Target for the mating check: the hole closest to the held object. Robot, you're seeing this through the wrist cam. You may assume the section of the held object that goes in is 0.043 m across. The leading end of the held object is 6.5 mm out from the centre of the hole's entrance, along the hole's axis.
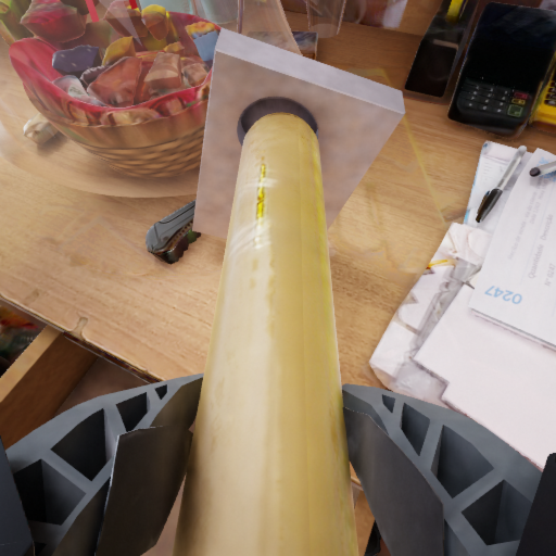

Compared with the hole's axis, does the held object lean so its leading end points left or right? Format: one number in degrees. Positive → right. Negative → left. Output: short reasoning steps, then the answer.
Leading end at [281, 147]
50 mm back along its center line: [278, 203]
If it were straight, that would be at [273, 214]
The difference has a component of 4.2 px right
At about 2.04 px/mm, that's 4.2 / 2.04 = 2.1 mm
Its tail end leans asin(2.1 / 50) = 2° that way, so its leading end points left
So: -2
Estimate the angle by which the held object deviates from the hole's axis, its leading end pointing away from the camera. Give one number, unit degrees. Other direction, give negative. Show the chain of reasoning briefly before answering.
If it were straight, the held object would be seen about 39° from end-on
It's seen about 30° from end-on
Its tail end leans 39 - 30 = 9° closer to the camera, so its leading end points farther from the camera
So: 9
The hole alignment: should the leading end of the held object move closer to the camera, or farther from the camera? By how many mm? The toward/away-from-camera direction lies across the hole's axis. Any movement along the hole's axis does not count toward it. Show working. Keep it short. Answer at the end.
Leading end at [281, 147], hole at [277, 135]
Gap along the axis ≈ 6.5 mm
Pushed straight in, it lands at [281, 140]
Its miss has a component of 4.2 px farther from the camera
Scale that way ≈ 1.48 px/mm
Offset = 4.2 / 1.48 = 2.8 mm
So: closer, 2.8 mm
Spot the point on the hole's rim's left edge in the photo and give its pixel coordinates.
[236, 129]
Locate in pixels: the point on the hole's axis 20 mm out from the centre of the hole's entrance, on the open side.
[274, 159]
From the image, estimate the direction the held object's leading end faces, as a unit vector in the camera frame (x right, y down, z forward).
[0.03, -0.77, 0.64]
